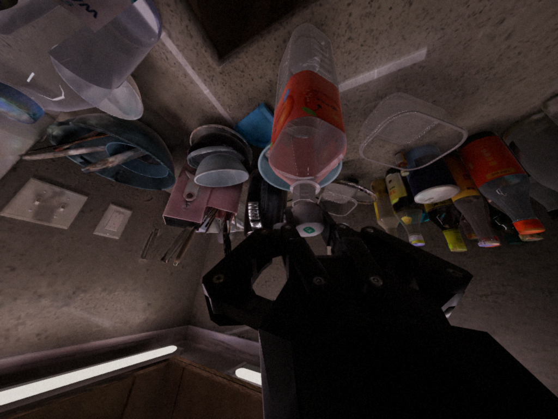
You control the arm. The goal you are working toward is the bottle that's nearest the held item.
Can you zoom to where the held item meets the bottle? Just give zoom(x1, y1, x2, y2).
zoom(250, 170, 350, 270)
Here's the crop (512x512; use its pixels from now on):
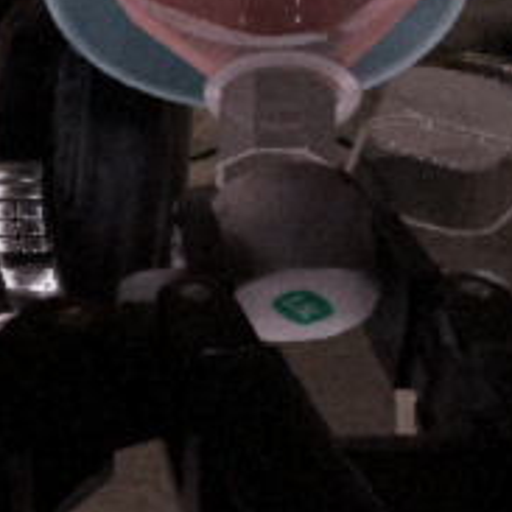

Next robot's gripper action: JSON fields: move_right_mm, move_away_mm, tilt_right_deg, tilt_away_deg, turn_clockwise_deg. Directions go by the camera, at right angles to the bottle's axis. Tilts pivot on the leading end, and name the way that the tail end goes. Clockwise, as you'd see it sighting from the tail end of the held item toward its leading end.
{"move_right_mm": -2.4, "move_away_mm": 0.5, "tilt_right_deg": -7, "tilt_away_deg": 10, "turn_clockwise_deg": 0}

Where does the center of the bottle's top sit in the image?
(275, 177)

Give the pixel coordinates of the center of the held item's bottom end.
(287, 209)

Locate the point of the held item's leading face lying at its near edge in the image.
(285, 160)

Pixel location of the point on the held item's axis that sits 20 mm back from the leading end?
(301, 297)

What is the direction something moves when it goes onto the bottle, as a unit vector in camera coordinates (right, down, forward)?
[0.07, -0.90, 0.43]

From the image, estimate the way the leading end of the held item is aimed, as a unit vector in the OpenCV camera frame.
[-0.03, -0.81, 0.59]

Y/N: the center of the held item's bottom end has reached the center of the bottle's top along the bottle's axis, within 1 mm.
no

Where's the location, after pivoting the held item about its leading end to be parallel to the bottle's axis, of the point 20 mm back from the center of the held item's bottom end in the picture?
(287, 305)

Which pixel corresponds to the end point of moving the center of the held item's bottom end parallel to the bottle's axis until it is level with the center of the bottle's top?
(287, 176)
